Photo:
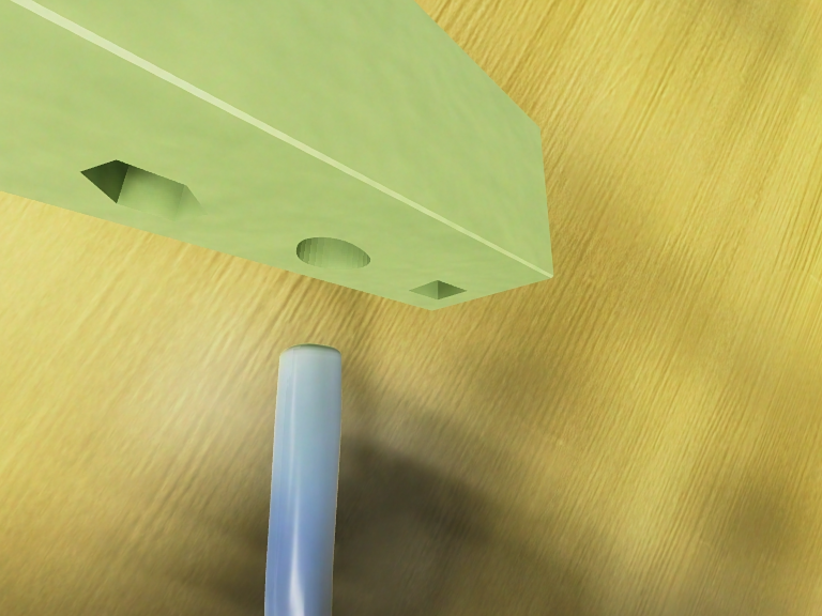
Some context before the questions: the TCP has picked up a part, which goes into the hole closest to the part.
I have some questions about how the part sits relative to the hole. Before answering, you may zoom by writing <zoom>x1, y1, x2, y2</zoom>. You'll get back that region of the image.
<zoom>120, 126, 610, 616</zoom>
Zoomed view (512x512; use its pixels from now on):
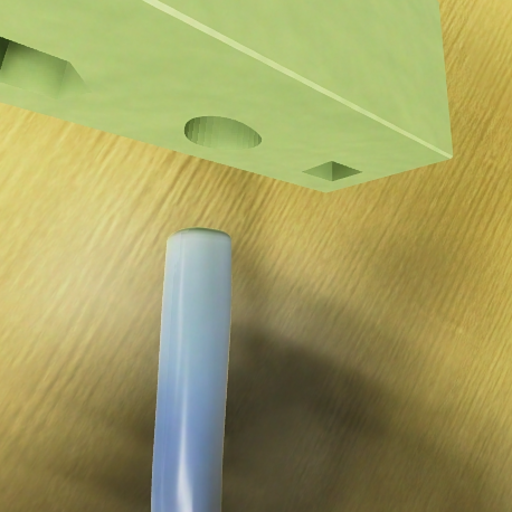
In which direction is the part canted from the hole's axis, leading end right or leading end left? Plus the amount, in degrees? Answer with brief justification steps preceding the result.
Leading end at x=198, y=228
30 mm back along its center line: x=194, y=371
If it were straight, that would be at x=181, y=372
The difference has a component of 12.5 px right
At about 5.02 px/mm, that's 12.5 / 5.02 = 2.5 mm
Its tail end leans asin(2.5 / 30) = 5° that way, so its leading end points left
Final answer: 5 deg left
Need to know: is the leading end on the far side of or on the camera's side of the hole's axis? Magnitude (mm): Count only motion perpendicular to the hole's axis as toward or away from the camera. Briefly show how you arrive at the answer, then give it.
Leading end at x=198, y=228, hole at x=222, y=135
Gap along the axis ≈ 19.5 mm
Pushed straight in, it lands at x=208, y=150
Its miss has a component of 16.9 px away from the camera
Scale that way ≈ 1.65 px/mm
Offset = 16.9 / 1.65 = 10.2 mm
Final answer: 10.2 mm to the far side
